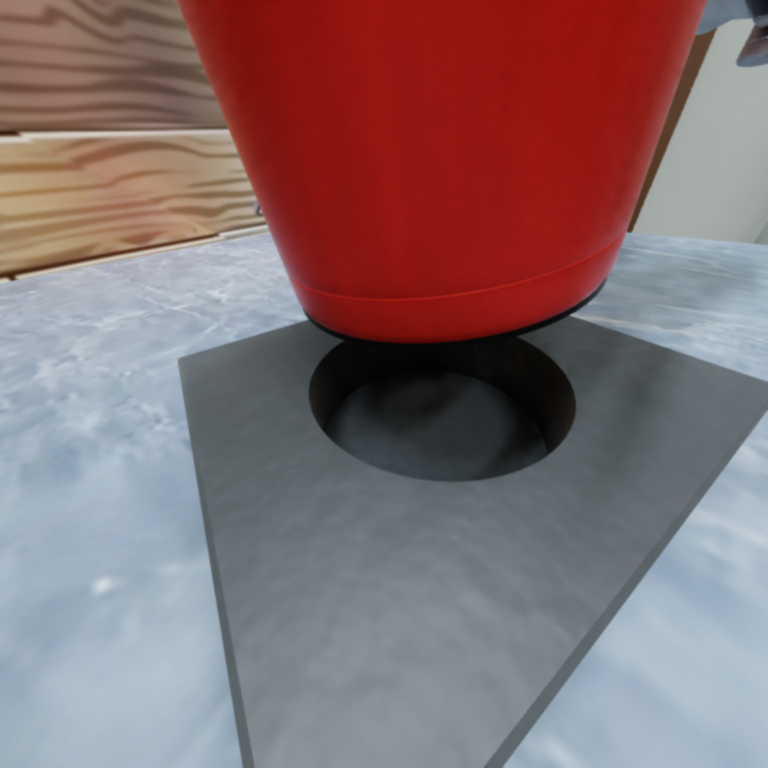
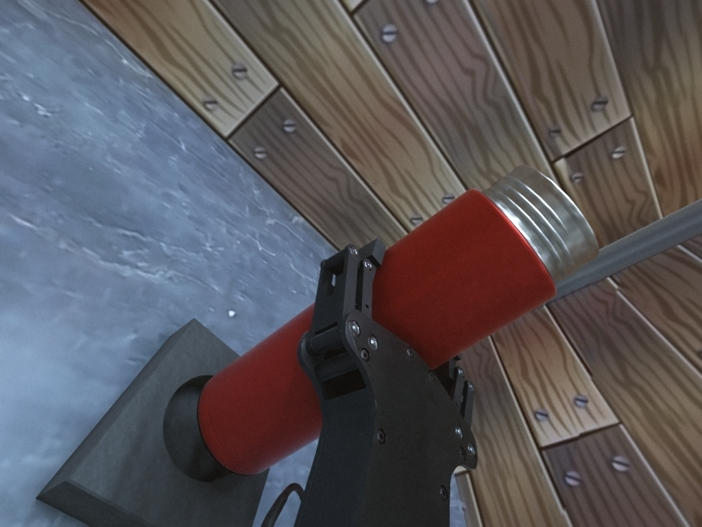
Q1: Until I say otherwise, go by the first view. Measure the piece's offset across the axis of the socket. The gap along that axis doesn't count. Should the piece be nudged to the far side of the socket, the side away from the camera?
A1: No
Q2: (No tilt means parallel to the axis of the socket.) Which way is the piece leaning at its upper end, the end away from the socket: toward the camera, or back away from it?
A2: Toward the camera
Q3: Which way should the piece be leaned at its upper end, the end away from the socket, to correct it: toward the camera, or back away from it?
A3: Back away from it
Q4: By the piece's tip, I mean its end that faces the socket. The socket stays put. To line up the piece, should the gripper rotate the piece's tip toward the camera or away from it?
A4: Rotate the tip 6° toward the camera.
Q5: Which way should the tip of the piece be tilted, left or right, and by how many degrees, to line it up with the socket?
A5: Left, 6 degrees
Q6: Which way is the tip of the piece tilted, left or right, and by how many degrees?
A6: Right, 6 degrees
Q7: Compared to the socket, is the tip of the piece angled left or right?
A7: Right.
